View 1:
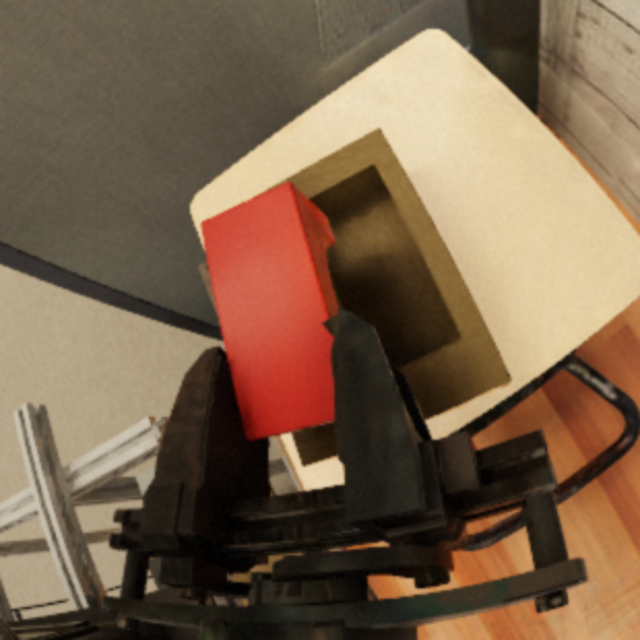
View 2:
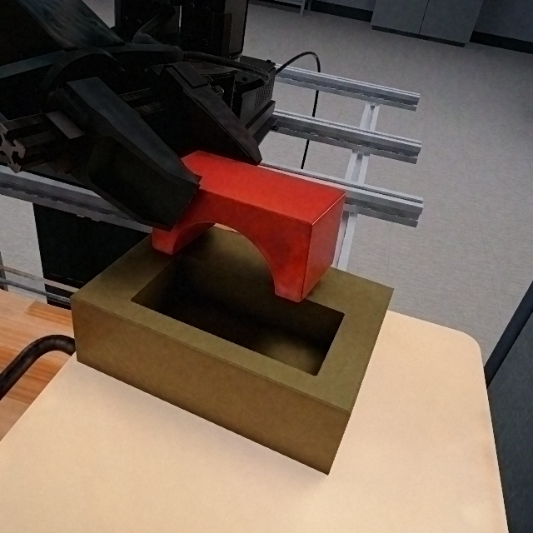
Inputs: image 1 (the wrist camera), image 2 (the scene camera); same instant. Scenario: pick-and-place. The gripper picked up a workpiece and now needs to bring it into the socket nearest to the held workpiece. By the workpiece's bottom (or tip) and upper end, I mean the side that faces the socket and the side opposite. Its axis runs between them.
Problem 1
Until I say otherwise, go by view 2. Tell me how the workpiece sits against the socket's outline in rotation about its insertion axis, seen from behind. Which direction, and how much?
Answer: Clockwise, 6 degrees

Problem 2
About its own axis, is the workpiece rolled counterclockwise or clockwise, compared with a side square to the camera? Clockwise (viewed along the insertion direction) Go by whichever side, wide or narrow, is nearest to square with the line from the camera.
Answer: Clockwise

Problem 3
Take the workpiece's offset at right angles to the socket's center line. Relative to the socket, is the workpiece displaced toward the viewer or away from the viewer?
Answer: Away from the viewer

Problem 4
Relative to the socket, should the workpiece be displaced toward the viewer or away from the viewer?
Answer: Toward the viewer

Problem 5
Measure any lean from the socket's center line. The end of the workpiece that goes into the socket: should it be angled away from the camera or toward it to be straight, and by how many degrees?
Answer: Away from the camera, 2°

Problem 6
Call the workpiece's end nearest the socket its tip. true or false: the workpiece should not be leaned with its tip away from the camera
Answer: false
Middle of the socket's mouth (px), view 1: [368, 266]
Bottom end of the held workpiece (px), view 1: [312, 322]
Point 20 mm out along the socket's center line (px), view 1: [348, 244]
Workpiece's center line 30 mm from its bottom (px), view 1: [268, 308]
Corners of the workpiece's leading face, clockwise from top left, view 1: [250, 249], [328, 216], [386, 406], [295, 431]
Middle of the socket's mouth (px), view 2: [240, 307]
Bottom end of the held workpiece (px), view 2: [242, 256]
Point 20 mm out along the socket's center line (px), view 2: [247, 258]
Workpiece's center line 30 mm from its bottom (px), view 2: [246, 181]
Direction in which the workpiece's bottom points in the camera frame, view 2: [-0.07, 0.83, 0.55]
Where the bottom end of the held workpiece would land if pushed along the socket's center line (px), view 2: [241, 265]
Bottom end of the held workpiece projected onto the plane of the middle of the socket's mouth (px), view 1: [317, 325]

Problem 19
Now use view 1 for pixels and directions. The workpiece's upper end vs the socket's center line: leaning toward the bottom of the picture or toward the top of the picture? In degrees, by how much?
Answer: Down, 4°

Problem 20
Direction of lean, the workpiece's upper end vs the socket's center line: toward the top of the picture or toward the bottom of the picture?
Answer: Down
